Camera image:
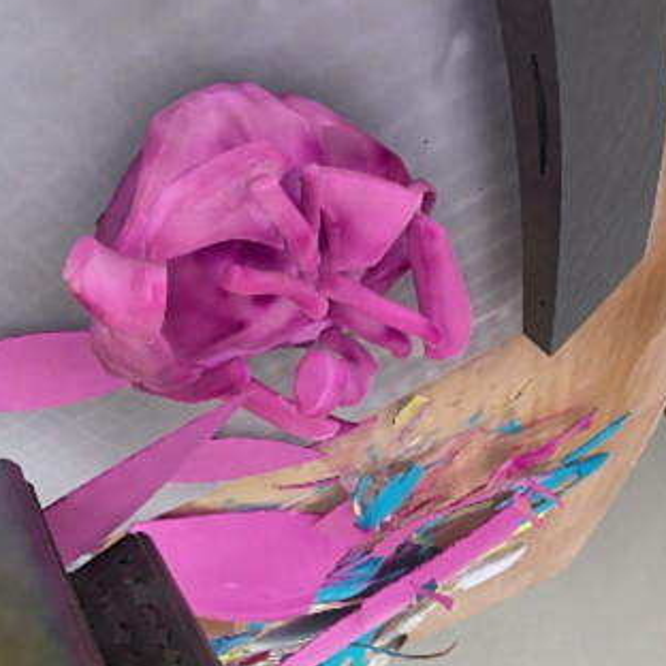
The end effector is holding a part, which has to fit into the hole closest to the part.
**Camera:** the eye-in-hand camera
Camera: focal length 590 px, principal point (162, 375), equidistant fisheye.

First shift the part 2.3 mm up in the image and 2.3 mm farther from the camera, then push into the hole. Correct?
Yes. It's already straight, so go ahead.

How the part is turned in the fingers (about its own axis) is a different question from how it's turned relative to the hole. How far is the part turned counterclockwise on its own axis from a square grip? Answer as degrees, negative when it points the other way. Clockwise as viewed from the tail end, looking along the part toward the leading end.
-13.7

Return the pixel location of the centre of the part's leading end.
(254, 387)

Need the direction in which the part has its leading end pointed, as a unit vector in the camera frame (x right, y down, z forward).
[0.77, -0.63, -0.14]

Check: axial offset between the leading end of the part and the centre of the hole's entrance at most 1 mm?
no

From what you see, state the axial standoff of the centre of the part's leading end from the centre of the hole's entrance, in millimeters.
65.2 mm

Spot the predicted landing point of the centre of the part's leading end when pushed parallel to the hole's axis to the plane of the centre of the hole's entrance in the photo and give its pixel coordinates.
(557, 125)
